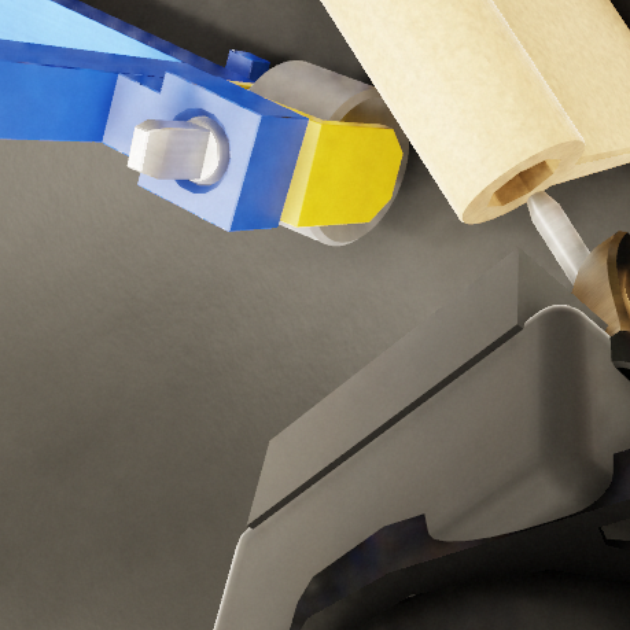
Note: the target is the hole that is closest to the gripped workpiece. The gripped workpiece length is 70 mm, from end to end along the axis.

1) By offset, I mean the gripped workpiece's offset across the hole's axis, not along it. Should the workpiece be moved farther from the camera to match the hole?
No
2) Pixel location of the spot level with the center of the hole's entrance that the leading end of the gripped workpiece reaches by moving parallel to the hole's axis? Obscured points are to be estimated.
(528, 185)
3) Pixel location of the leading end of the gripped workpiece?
(534, 195)
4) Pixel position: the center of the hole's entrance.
(524, 183)
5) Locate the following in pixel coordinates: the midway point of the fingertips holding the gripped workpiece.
(599, 302)
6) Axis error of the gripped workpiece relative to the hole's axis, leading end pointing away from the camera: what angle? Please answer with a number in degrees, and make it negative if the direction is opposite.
+1
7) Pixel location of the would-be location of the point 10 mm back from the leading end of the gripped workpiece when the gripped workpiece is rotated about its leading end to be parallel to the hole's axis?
(562, 239)
